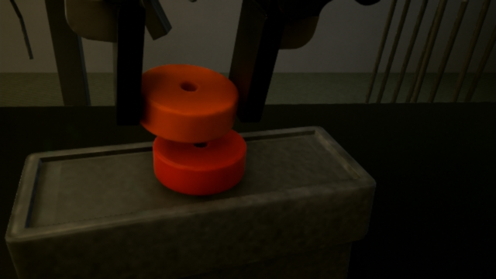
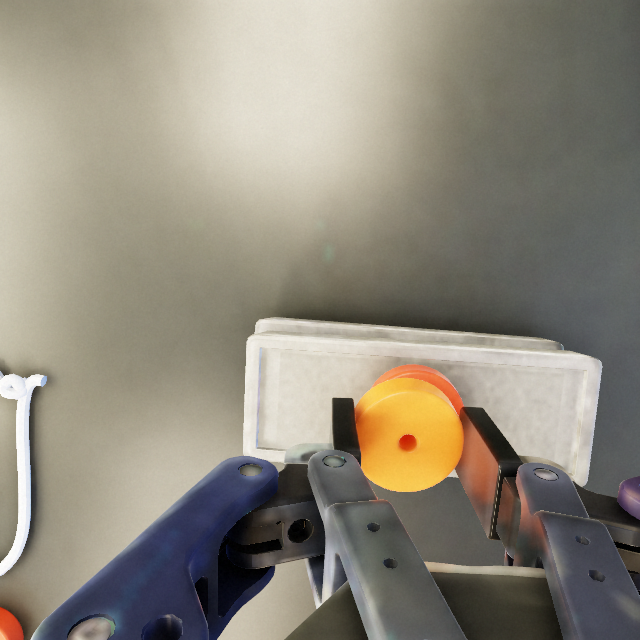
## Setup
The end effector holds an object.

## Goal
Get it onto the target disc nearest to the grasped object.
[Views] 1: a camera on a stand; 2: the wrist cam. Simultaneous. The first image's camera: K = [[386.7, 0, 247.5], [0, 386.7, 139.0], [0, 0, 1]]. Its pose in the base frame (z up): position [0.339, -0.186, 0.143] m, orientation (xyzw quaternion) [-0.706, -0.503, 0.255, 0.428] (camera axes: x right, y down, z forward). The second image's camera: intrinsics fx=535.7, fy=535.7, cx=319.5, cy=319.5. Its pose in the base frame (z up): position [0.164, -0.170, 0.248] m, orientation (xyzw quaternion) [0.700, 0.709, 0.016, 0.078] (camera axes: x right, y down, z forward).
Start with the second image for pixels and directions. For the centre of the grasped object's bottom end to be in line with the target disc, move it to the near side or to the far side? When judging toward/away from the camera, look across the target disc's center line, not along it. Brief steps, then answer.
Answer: The second image: leading end at [403, 426], target disc at [415, 419]
The first image: leading end at [186, 115], target disc at [200, 142]
Let g be the gap along the axis, d the offset away from the second image's camera, and s the offset to the right in the second image
s ≈ -4.5 mm
In the second image it looks 1.0 mm out along the axis: 0.32 g + 0.95 d + 0.03 s = 1.0
In the first image it looks 9.4 mm out along the axis: 0.86 g - 0.45 d + 0.26 s = 9.4
Solving: g = 11.0 mm, d = -2.5 mm
Answer: far side
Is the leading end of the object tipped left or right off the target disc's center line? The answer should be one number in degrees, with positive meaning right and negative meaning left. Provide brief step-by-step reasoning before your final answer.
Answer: Leading end at [403, 426]
10 mm back along its center line: [407, 441]
If it were straight, that would be at [405, 437]
The difference has a component of 1.4 px right
At about 3.33 px/mm, that's 1.4 / 3.33 = 0.4 mm
Its rear end leans asin(0.4 / 10) = 2° that way, so its leading end points left
Answer: -2
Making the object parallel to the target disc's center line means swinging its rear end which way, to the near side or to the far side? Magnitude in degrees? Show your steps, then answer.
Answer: Leading end at [403, 426]
10 mm back along its center line: [407, 441]
If it were straight, that would be at [405, 437]
The difference has a component of 4.5 px to the far side
At about 3.2 px/mm, that's 4.5 / 3.2 = 1.4 mm
Its rear end leans asin(1.4 / 10) = 8° that way, so its leading end points to the near side
Answer: near side, 8°
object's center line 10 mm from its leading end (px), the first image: [188, 90]
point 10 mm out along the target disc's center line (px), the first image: [200, 117]
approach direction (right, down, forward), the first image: [-0.07, 0.86, 0.50]
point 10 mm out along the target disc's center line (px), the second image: [418, 429]
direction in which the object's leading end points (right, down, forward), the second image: [0.01, -0.26, 0.97]
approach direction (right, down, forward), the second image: [0.09, -0.13, 0.99]
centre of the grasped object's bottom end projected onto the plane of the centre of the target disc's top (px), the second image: [400, 415]
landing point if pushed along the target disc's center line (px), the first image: [186, 142]
